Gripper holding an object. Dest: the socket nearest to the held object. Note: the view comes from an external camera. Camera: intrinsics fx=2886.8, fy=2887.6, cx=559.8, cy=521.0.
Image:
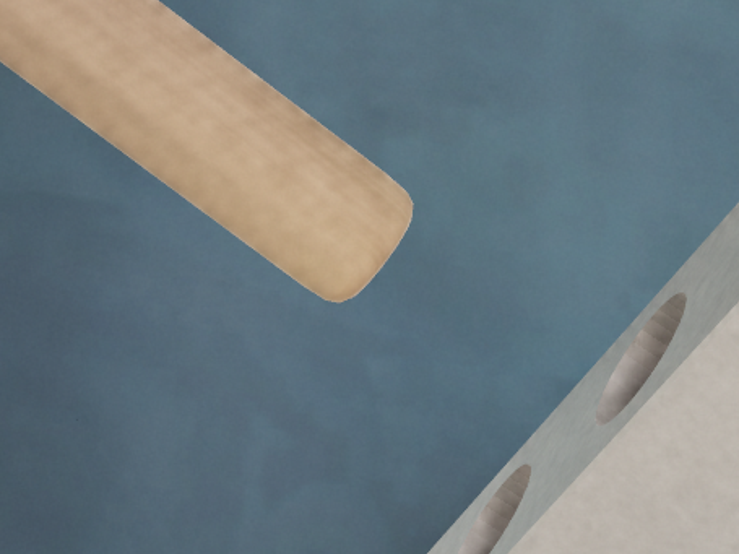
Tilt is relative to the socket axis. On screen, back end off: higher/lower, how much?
Higher, 4°

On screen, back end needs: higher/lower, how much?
Lower, 4°

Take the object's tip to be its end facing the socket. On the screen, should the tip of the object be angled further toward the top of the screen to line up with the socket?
Yes

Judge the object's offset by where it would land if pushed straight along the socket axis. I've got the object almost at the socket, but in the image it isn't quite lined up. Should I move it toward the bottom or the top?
top

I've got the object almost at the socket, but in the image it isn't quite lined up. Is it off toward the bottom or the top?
bottom

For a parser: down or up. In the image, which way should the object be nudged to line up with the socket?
up
